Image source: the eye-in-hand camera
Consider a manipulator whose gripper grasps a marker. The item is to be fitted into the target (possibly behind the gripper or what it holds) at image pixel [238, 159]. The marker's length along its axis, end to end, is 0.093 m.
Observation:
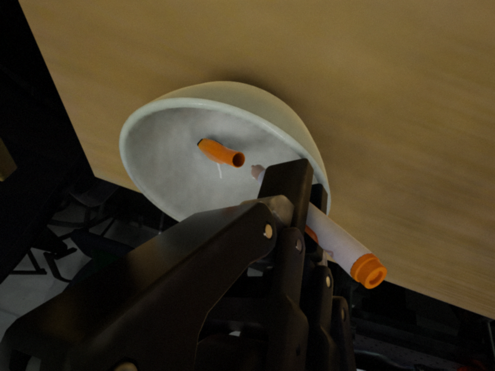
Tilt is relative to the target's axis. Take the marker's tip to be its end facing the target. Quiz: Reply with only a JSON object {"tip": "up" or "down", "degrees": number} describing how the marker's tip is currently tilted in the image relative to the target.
{"tip": "up", "degrees": 13}
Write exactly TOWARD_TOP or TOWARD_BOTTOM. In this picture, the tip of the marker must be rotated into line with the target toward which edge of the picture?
TOWARD_BOTTOM
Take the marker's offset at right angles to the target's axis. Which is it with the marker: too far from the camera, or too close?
Too close to the camera, 2.8 mm.
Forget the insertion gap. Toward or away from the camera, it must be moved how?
Away from the camera
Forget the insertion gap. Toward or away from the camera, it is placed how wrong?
Too much toward the camera
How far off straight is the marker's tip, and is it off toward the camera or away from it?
5°, away from the camera
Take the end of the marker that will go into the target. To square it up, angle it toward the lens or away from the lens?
Toward the lens
